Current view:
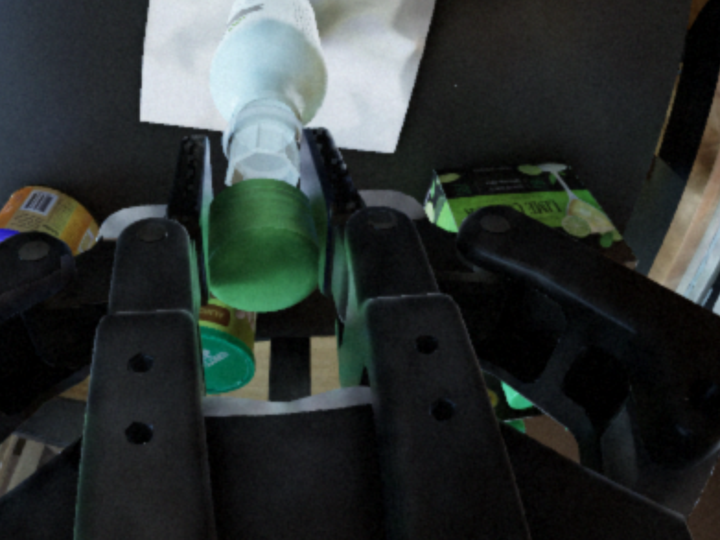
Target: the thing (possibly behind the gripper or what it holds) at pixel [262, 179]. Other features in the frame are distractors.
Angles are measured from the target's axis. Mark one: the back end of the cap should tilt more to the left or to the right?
left
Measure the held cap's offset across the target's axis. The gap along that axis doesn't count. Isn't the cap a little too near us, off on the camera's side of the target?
Yes
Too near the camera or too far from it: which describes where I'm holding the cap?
Too near the camera.
